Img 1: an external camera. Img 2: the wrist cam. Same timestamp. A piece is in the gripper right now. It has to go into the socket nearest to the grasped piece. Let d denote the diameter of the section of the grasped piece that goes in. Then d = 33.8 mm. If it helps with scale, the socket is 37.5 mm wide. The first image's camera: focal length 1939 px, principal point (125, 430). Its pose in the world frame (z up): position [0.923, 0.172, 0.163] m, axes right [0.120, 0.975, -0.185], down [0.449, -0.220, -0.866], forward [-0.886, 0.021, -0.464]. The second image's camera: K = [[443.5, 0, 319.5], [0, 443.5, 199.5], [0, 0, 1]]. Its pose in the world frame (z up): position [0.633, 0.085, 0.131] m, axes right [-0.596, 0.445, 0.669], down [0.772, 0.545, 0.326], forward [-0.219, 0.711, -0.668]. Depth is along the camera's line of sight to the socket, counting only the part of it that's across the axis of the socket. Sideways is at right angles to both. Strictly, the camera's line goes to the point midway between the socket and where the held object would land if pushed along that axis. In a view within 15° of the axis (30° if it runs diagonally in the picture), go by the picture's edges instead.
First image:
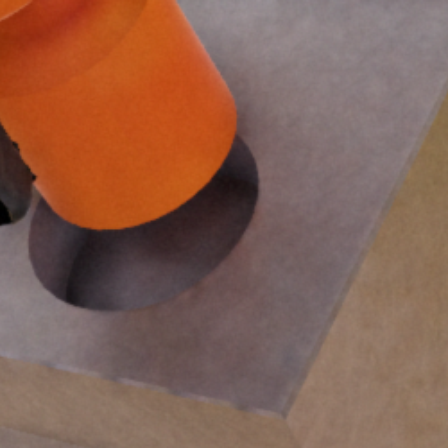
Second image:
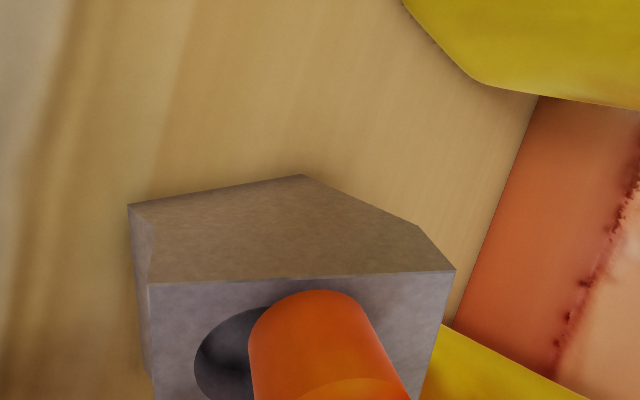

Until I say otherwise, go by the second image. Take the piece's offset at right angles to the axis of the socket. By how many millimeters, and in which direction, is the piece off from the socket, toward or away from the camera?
3.9 mm toward the camera

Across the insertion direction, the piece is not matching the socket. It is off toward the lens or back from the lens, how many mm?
Toward the lens, 3.9 mm.

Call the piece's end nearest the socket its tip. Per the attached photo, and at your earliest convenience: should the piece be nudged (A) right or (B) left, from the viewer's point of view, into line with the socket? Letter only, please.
B

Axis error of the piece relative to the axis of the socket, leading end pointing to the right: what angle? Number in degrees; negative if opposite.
0
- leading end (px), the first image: (136, 143)
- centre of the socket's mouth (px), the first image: (141, 210)
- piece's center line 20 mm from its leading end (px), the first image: (84, 57)
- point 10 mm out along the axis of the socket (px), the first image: (115, 169)
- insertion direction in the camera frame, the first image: [0.38, 0.53, 0.76]
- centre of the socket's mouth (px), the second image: (264, 361)
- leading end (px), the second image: (309, 339)
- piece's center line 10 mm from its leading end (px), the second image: (318, 367)
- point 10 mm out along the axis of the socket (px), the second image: (269, 391)
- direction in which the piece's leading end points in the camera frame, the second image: [-0.23, -0.44, 0.87]
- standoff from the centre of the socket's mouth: 0.3 mm
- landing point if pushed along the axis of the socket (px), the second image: (309, 338)
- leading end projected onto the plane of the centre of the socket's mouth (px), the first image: (136, 145)

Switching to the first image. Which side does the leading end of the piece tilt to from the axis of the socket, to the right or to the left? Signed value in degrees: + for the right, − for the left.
0
